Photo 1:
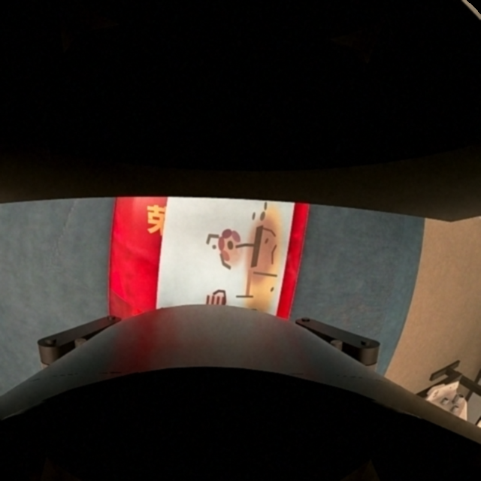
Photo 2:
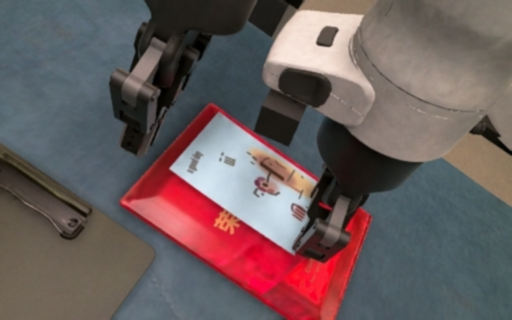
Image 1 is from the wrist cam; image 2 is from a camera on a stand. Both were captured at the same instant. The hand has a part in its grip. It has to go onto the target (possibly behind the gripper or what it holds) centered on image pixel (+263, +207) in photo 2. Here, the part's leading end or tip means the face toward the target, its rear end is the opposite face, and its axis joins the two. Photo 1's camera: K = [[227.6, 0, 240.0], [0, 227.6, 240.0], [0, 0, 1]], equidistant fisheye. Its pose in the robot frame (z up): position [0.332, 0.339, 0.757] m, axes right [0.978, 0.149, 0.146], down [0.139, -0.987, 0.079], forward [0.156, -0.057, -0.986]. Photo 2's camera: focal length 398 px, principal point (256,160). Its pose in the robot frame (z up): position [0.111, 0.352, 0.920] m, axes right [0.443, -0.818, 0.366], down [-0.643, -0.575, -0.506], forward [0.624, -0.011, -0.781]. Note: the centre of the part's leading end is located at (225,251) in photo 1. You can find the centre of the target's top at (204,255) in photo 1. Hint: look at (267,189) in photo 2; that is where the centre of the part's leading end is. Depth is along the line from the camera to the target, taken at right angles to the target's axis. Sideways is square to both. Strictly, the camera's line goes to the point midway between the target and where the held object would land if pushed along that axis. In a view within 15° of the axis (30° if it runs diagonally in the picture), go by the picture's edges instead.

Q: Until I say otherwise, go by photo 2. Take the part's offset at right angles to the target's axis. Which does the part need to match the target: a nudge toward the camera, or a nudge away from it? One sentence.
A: It needs a nudge toward the camera.

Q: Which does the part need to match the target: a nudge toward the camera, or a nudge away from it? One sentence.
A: It needs a nudge toward the camera.

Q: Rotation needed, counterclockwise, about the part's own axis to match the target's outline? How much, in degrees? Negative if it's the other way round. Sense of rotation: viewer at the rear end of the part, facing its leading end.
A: 0
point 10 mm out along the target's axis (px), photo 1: (204,257)
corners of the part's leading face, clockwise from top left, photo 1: (173,169), (295,189), (274,323), (156,311)
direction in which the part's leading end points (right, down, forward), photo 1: [-0.14, -0.07, 0.99]
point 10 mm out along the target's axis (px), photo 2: (267,203)
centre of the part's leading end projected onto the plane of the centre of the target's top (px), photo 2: (264,193)
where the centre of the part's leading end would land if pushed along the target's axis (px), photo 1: (224,249)

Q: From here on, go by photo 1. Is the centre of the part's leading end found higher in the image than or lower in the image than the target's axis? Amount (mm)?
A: higher, 4.6 mm

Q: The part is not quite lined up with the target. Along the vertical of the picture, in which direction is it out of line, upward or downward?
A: Upward

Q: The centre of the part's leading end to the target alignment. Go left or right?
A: left
